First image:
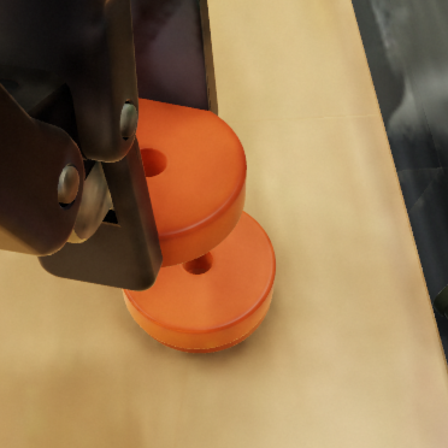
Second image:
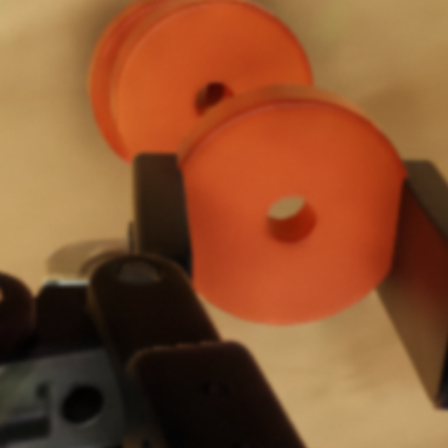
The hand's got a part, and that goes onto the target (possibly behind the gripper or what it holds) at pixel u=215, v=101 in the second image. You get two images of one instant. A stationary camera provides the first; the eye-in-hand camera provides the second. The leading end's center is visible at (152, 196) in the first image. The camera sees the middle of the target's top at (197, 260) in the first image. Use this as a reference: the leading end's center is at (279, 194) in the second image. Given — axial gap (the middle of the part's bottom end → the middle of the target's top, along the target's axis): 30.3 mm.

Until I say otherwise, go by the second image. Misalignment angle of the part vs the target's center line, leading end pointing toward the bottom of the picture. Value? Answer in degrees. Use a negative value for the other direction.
-1

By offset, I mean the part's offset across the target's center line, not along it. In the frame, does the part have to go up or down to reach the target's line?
It has to go up in the frame.

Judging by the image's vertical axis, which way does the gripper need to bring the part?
Up

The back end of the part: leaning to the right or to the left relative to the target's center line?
Left
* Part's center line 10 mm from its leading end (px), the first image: (149, 161)
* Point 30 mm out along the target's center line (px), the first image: (195, 184)
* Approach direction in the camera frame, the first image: [-0.05, 0.53, 0.84]
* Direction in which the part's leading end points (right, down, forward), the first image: [-0.05, 0.61, 0.79]
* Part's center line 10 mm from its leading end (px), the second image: (288, 218)
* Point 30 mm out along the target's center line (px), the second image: (250, 149)
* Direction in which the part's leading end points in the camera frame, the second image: [0.03, -0.37, 0.93]
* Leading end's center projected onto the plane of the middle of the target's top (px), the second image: (240, 140)
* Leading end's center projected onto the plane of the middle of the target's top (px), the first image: (161, 272)
